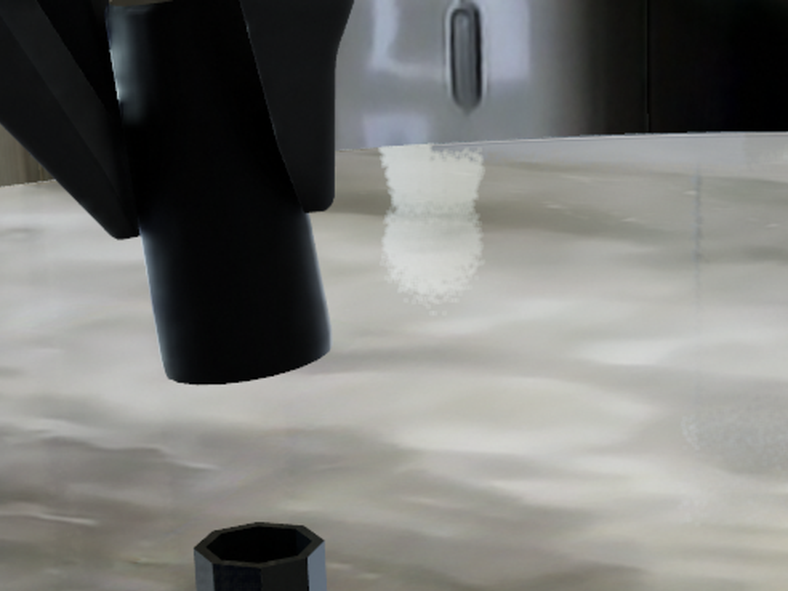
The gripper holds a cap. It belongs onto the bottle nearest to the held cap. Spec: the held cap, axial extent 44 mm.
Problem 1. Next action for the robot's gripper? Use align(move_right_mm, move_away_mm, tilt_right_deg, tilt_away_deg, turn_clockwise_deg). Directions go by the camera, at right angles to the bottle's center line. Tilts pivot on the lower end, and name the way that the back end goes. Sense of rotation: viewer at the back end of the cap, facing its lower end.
align(-0.1, -0.2, 6, 0, 0)
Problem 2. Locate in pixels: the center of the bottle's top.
(259, 543)
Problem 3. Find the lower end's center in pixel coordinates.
(248, 358)
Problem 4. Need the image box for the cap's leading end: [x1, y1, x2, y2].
[164, 331, 332, 385]
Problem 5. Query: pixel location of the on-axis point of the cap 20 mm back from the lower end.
(219, 195)
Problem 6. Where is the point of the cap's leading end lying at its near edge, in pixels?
(250, 381)
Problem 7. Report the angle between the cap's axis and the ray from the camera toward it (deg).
75
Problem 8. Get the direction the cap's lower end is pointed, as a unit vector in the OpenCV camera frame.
[0.16, 0.94, 0.31]
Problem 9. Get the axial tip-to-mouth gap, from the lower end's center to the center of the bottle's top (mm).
23.6
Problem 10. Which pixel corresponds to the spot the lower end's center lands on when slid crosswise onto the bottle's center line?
(247, 358)
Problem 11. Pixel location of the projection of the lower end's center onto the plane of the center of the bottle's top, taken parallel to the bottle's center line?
(260, 543)
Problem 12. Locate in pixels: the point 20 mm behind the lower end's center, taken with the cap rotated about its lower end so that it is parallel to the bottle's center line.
(238, 193)
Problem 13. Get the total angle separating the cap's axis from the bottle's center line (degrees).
6
